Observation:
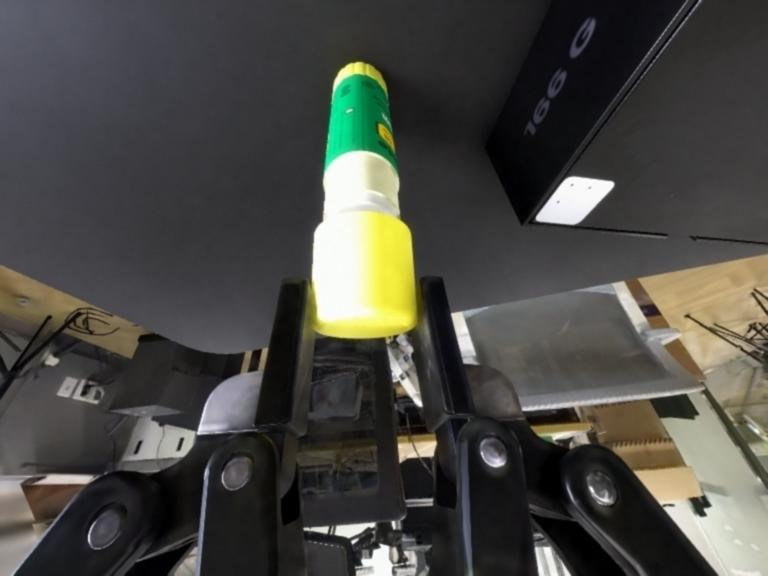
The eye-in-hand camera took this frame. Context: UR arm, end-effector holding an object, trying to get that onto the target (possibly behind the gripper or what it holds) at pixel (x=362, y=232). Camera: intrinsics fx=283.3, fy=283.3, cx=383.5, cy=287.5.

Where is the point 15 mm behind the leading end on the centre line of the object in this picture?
(363, 282)
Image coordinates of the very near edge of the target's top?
(361, 202)
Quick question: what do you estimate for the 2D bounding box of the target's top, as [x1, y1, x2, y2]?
[325, 202, 398, 256]
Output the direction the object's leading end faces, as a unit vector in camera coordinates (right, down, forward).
[-0.04, -0.93, 0.36]
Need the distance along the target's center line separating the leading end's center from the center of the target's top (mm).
6.3 mm
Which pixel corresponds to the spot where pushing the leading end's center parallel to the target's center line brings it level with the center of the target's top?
(363, 226)
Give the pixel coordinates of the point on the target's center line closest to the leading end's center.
(362, 245)
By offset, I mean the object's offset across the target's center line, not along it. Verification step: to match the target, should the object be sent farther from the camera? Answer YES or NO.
YES
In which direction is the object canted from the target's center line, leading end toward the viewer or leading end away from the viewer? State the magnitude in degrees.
Toward, 13.9 degrees
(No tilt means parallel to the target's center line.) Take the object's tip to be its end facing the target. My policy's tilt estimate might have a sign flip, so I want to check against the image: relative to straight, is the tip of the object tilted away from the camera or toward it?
The tip is tilted toward the camera.
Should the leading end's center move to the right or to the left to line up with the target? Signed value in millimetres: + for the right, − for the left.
-0.3
